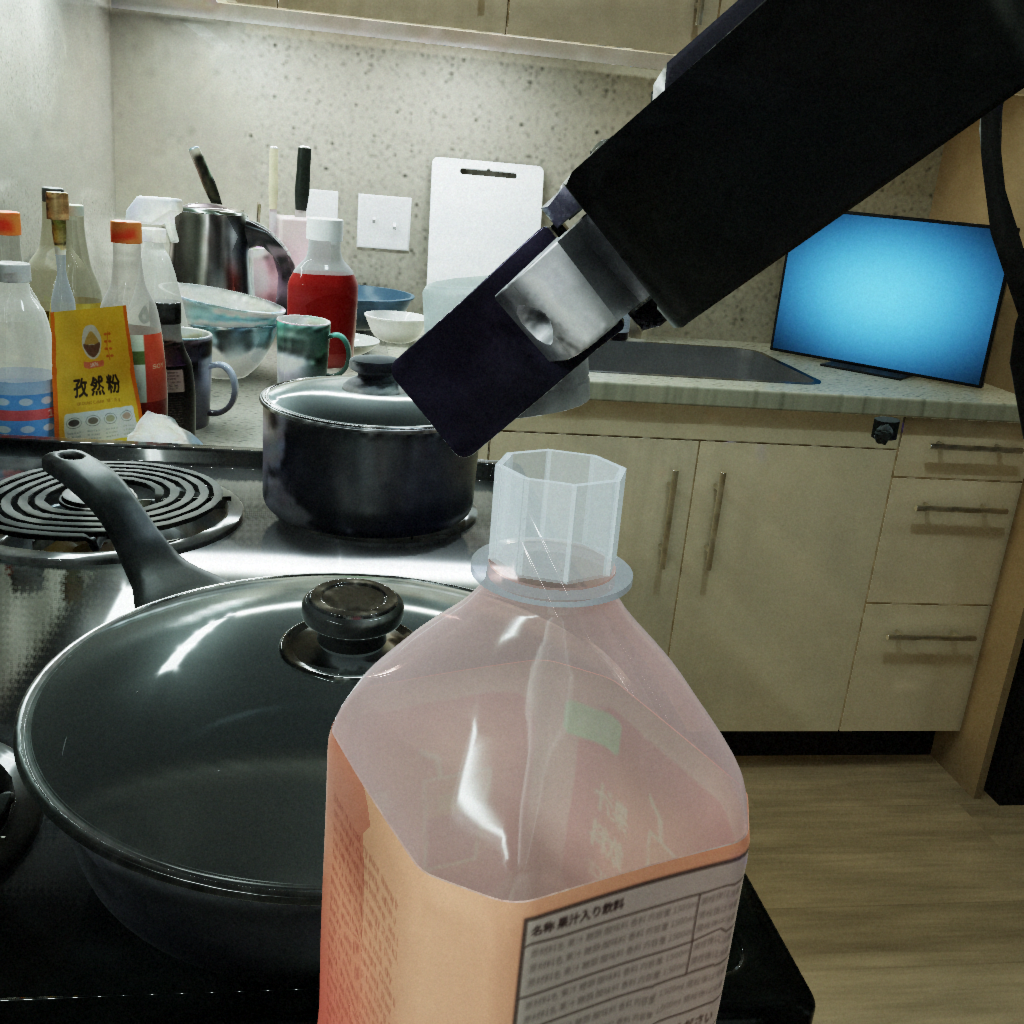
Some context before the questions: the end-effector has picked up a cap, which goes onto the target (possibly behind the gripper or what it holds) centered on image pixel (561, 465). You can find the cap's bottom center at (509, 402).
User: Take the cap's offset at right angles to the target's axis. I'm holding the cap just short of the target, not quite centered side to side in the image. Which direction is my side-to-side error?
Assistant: Leftward.
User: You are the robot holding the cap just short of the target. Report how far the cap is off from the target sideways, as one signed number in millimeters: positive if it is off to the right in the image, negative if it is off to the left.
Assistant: -11 mm
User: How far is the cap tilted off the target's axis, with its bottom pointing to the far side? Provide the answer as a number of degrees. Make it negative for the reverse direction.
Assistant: 0
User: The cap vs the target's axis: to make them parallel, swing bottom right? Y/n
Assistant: No
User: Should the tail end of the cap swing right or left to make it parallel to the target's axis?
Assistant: Right
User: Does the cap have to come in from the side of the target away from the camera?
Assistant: No
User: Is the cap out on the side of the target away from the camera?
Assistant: No
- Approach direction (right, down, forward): [-0.09, 0.95, 0.31]
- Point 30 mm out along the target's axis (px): (577, 313)
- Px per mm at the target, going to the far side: 1.4
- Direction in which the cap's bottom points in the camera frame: [0.04, 0.95, 0.31]
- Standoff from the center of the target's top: 12 mm
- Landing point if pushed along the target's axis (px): (504, 461)
